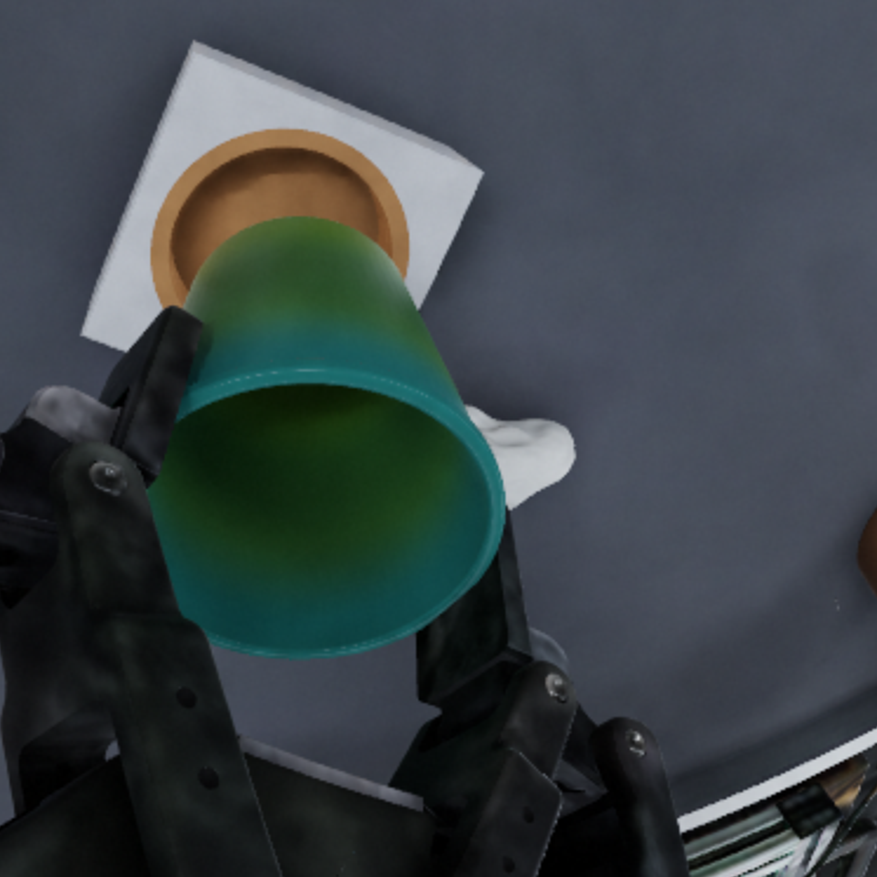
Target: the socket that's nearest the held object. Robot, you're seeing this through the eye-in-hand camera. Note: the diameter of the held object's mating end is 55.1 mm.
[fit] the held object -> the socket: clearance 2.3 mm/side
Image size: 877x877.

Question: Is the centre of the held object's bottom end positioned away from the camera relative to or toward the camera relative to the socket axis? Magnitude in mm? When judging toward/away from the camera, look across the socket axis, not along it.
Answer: 4.8 mm away

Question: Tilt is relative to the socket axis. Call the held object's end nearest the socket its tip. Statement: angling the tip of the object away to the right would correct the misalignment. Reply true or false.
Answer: false

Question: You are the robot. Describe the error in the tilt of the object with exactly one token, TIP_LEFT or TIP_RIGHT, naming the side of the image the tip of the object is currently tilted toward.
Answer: TIP_RIGHT

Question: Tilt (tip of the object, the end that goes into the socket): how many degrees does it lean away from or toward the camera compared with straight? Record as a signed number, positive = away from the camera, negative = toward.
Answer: -4.9°
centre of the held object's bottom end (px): [298, 313]
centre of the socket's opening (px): [281, 257]
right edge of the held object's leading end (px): [404, 287]
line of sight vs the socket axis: 19.5 degrees
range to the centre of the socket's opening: 23.5 cm
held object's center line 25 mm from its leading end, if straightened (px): [311, 358]
